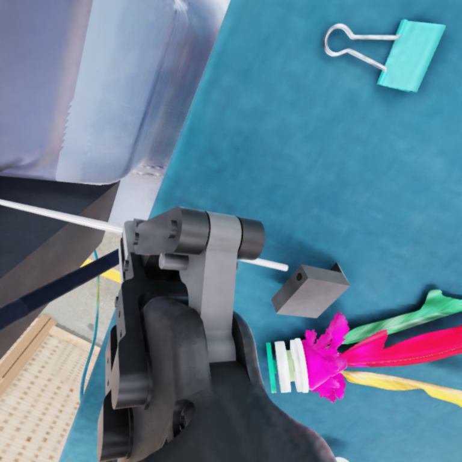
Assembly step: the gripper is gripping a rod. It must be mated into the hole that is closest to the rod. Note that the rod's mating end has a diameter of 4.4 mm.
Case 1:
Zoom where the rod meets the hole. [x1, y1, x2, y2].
[230, 220, 330, 320]
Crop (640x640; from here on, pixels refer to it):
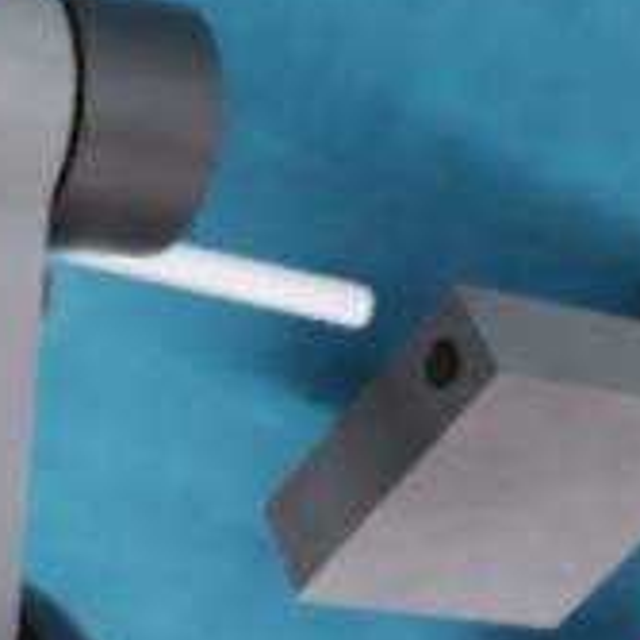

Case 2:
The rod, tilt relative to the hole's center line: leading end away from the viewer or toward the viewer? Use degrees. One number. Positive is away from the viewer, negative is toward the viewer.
-11.0

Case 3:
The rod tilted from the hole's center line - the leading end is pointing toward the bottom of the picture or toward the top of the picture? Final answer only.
down

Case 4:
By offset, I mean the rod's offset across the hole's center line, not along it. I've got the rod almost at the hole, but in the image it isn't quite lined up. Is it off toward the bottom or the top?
top

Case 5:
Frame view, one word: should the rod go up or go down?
down

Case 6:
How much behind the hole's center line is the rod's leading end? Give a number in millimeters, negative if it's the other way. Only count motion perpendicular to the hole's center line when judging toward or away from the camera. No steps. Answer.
+7

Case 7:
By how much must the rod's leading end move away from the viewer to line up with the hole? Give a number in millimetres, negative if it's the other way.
-7
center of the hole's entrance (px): (442, 363)
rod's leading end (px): (364, 308)
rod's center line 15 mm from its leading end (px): (236, 278)
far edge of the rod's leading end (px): (354, 306)
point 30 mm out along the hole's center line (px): (204, 319)
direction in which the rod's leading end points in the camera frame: [0.93, 0.24, 0.28]

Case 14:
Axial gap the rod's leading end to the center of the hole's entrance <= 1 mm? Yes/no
no
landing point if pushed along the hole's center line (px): (408, 316)
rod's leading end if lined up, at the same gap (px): (398, 355)
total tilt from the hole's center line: 11.2°
